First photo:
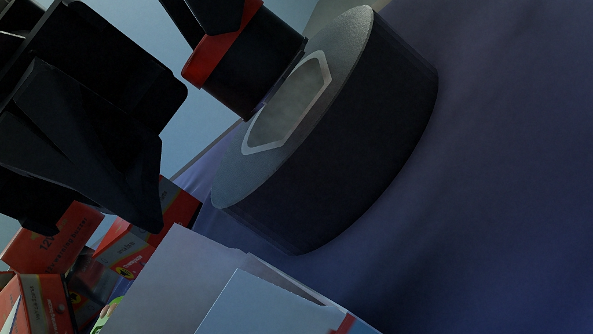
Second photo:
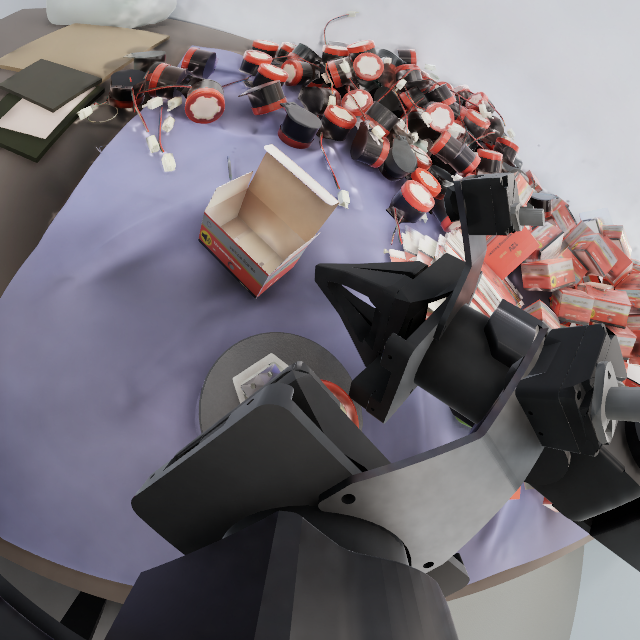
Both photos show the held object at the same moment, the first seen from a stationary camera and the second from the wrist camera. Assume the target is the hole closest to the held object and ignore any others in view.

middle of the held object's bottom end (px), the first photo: (278, 80)
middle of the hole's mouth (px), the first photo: (285, 103)
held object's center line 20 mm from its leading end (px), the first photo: (244, 54)
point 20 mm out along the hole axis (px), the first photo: (253, 78)
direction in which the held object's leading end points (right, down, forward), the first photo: [0.79, 0.59, 0.18]
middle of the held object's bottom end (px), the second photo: (285, 416)
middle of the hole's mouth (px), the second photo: (287, 413)
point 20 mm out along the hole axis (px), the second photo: (298, 408)
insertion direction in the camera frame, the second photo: [-0.42, 0.40, 0.82]
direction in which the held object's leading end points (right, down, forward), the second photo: [-0.50, 0.29, 0.82]
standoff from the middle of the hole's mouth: 9.8 mm
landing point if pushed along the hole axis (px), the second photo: (280, 418)
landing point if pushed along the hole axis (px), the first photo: (293, 93)

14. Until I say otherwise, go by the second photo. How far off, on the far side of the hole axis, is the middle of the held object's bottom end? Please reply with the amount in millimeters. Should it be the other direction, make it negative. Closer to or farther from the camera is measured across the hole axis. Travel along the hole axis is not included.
-6.4

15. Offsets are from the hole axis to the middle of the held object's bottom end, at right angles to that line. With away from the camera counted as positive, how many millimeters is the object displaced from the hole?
-6.4 mm

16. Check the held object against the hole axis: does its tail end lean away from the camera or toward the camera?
away

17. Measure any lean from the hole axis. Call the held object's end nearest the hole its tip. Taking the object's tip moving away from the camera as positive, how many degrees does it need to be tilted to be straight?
2°

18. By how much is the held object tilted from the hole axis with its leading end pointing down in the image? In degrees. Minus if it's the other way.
-7

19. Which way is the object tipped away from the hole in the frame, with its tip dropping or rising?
rising

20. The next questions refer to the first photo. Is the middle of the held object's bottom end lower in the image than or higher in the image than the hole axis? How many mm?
higher, 6.5 mm

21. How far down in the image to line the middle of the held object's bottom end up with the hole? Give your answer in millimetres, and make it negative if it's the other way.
6.5
